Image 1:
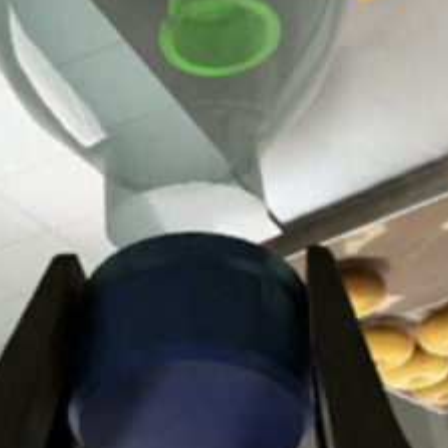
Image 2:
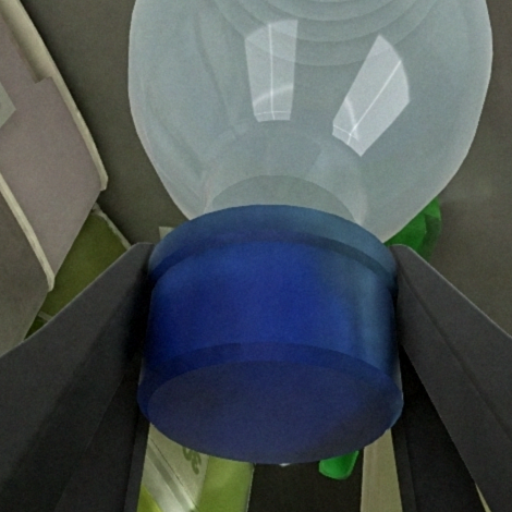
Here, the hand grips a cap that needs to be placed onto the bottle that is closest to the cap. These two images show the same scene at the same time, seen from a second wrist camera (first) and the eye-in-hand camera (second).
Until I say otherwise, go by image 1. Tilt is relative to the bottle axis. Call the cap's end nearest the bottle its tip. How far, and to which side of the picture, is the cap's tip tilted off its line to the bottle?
6° to the right
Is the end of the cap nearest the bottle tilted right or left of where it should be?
right
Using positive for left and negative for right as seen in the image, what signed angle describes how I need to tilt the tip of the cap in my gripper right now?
6°
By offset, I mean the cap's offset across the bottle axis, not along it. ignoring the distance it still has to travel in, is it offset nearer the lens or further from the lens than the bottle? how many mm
further from the lens, 3.5 mm
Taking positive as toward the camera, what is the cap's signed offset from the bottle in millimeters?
-3.5 mm
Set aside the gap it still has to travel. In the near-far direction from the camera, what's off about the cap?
It's too far from the camera.
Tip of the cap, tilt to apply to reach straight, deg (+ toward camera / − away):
17°
